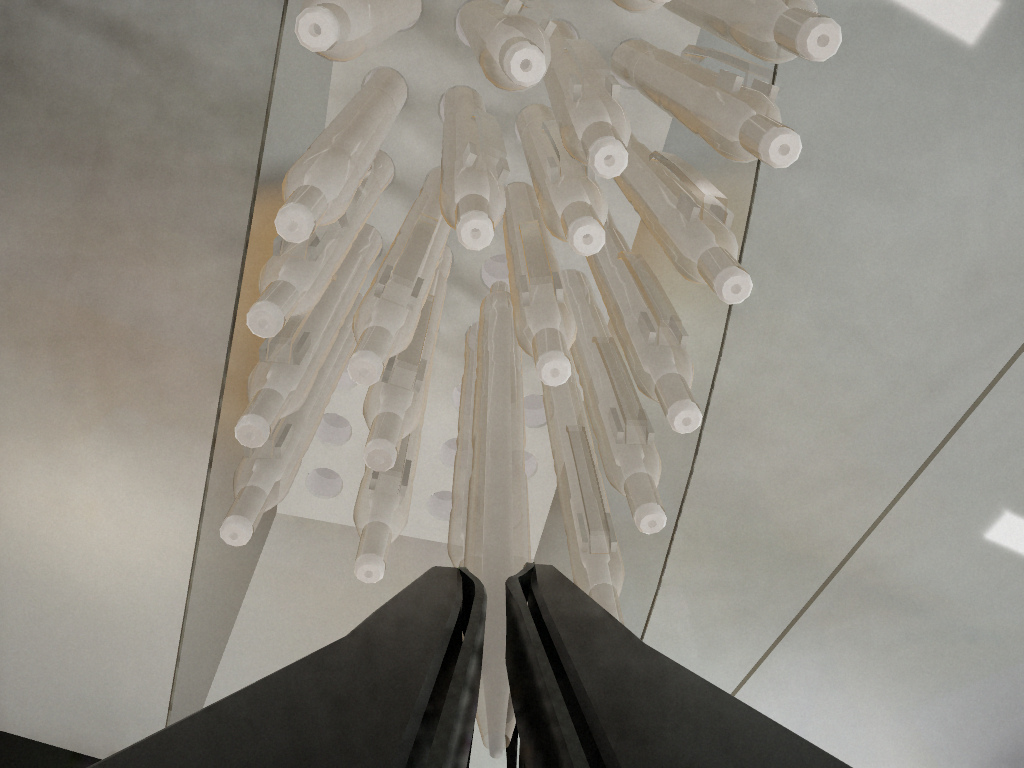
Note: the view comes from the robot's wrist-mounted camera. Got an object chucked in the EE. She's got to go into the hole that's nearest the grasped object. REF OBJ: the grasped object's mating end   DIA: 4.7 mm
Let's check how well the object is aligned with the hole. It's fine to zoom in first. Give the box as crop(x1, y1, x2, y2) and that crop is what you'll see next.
crop(430, 220, 560, 350)
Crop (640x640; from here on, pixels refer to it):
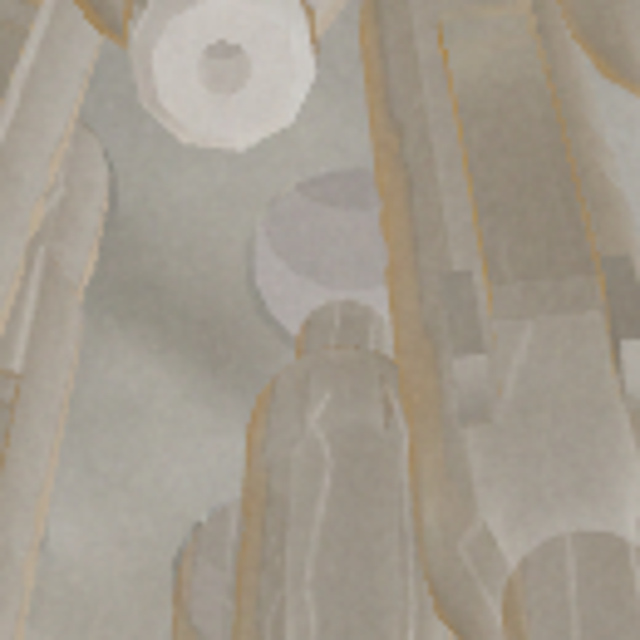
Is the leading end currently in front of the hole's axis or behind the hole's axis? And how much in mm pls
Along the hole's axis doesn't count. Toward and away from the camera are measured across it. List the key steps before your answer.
Leading end at x=345, y=331, hole at x=350, y=266
Gap along the axis ≈ 0.2 mm
Pushed straight in, it lands at x=345, y=329
Its miss has a component of 63.7 px away from the viewer
Scale that way ≈ 18.94 px/mm
Offset = 63.7 / 18.94 = 3.4 mm
Answer: behind, 3.4 mm
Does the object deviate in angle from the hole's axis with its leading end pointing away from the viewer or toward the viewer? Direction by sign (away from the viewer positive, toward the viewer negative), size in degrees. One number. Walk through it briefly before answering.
If it were straight, the object would be seen about 22° from end-on
It's seen about 20° from end-on
Its tail end leans 22 - 20 = 2° toward the viewer, so its leading end points away from the viewer
Answer: 2
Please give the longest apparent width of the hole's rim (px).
194 px
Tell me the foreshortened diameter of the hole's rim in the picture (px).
181 px
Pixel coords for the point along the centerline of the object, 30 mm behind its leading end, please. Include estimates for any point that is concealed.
x=343, y=569
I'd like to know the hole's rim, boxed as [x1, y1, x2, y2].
[254, 174, 446, 356]
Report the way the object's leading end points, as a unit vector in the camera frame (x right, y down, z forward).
[-0.01, -0.45, 0.90]
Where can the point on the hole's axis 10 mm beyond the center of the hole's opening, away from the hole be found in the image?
x=349, y=342
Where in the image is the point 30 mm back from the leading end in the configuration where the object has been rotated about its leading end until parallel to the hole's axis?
x=339, y=590
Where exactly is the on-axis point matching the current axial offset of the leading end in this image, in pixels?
x=350, y=267
